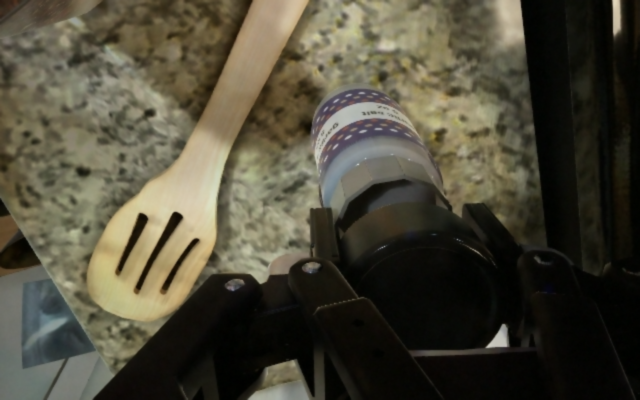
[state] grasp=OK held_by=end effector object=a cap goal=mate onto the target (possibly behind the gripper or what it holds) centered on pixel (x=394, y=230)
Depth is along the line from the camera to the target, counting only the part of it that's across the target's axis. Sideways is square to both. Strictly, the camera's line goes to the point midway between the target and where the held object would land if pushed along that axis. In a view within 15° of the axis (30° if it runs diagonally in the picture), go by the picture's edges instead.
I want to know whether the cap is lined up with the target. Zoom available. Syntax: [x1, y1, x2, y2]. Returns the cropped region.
[270, 120, 550, 400]
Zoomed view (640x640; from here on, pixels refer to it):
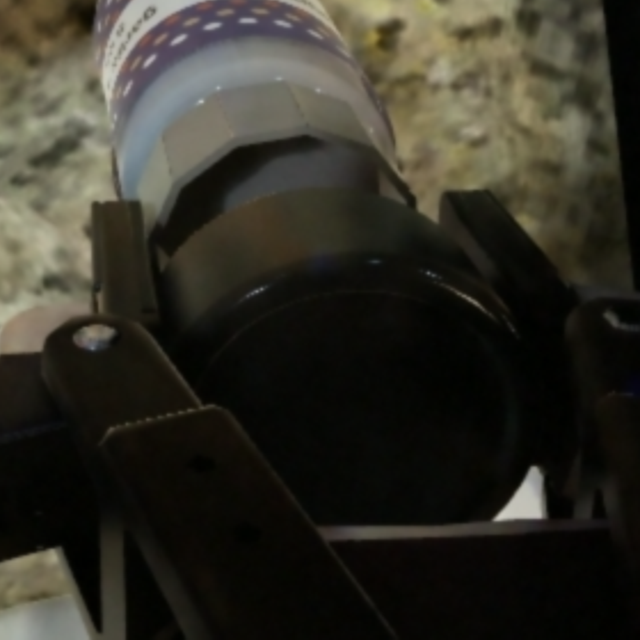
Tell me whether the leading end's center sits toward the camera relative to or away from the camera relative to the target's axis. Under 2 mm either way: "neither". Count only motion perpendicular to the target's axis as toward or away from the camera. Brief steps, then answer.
Leading end at (311, 340), target at (283, 253)
Gap along the axis ≈ 17.2 mm
Pushed straight on, it lands at (286, 273)
Its miss has a component of 19.6 px away from the camera
Scale that way ≈ 6.02 px/mm
Offset = 19.6 / 6.02 = 3.3 mm
Answer: Away
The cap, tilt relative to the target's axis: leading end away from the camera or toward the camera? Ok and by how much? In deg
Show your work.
Leading end at (311, 340)
20 mm back along its center line: (345, 430)
If it were straight, that would be at (347, 437)
The difference has a component of 7.1 px toward the camera
At about 6.9 px/mm, that's 7.1 / 6.9 = 1.0 mm
Its tail end leans asin(1.0 / 20) = 3° that way, so its leading end points away from the camera
Answer: Away, 3°
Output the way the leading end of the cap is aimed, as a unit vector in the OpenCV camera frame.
[-0.04, -0.39, 0.92]
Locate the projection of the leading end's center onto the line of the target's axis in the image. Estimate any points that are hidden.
(308, 319)
